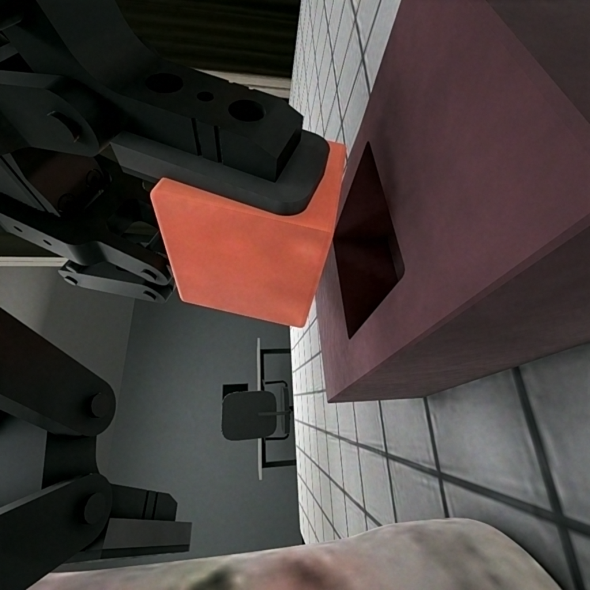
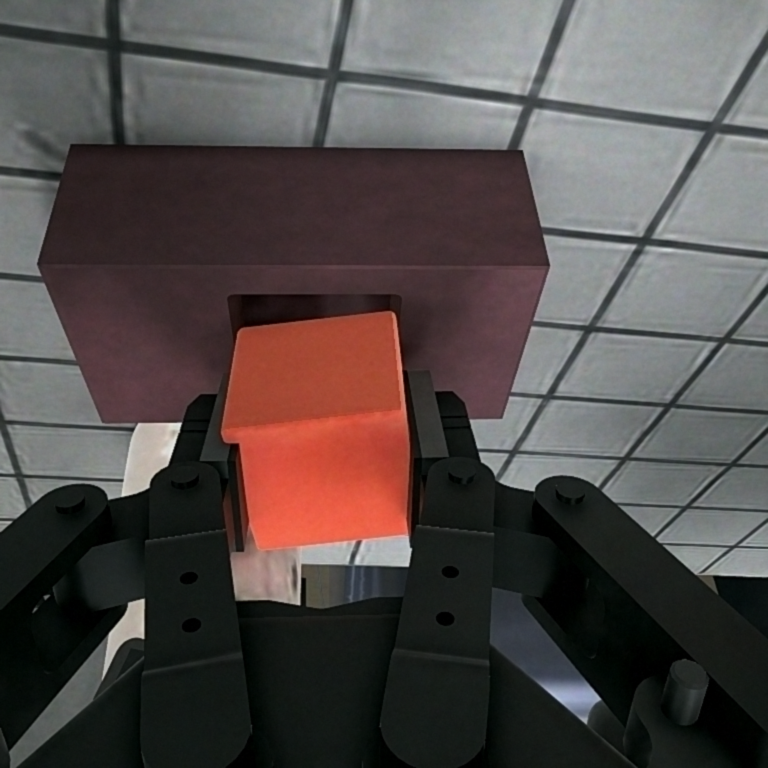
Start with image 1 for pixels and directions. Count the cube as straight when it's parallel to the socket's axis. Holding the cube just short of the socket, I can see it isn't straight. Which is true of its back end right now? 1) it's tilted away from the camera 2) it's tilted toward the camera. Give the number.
1

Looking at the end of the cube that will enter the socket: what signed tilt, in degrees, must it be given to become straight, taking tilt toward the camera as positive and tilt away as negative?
-10°

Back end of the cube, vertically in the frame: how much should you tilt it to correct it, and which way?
12°, down

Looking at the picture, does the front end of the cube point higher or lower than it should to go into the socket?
lower

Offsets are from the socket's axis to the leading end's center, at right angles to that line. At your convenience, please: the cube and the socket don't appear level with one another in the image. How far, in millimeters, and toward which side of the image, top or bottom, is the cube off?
Toward the top, 2 mm

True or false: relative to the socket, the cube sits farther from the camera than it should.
False

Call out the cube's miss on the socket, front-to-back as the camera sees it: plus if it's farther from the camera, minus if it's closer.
-2 mm
